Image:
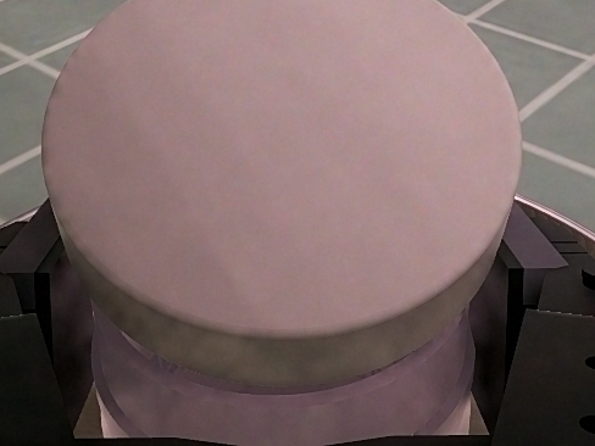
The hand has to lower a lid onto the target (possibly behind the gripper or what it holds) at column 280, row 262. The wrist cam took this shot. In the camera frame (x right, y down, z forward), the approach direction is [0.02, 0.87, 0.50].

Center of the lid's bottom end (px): [281, 176]
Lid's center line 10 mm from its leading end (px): [281, 124]
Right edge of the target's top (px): [469, 256]
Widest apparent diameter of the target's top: 381 px
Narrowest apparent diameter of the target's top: 246 px
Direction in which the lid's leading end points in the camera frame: [0.00, 0.64, 0.77]
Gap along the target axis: 9.5 mm
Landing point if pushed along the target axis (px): [283, 240]
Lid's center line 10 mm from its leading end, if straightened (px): [279, 103]
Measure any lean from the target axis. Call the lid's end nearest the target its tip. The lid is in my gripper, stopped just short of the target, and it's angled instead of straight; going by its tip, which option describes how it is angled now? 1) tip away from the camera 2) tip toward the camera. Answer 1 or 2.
1
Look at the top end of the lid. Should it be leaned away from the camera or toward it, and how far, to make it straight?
Away from the camera, 21 degrees
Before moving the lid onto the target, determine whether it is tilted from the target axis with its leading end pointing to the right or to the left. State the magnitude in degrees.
Left, 1°
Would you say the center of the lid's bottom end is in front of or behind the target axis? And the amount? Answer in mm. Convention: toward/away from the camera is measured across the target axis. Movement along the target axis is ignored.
Behind, 4.2 mm
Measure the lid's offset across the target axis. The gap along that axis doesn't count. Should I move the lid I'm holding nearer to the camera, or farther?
I should move it nearer.
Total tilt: 21°
